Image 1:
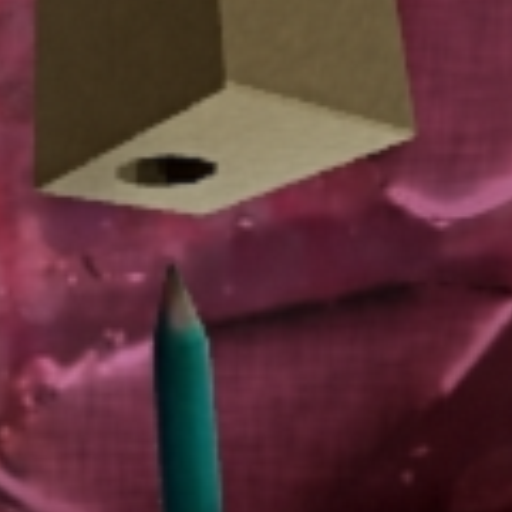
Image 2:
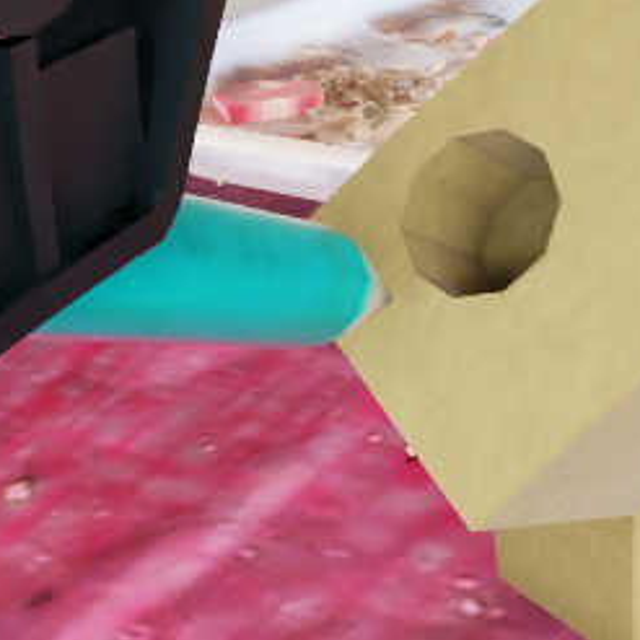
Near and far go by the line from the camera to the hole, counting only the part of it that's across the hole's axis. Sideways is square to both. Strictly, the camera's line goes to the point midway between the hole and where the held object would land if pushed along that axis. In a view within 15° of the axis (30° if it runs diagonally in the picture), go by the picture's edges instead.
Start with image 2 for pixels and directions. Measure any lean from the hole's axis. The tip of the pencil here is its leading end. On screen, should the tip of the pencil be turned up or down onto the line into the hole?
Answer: down

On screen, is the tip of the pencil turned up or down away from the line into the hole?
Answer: up

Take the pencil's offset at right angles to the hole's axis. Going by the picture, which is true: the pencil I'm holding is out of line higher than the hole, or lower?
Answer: lower

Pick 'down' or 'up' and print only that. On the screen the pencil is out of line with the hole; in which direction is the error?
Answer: down

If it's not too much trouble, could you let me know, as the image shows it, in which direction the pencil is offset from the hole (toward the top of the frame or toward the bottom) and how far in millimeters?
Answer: Toward the bottom of the frame, 7.4 mm

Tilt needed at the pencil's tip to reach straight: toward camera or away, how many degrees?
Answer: Toward, 2°

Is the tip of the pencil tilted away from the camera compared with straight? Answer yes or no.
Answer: yes
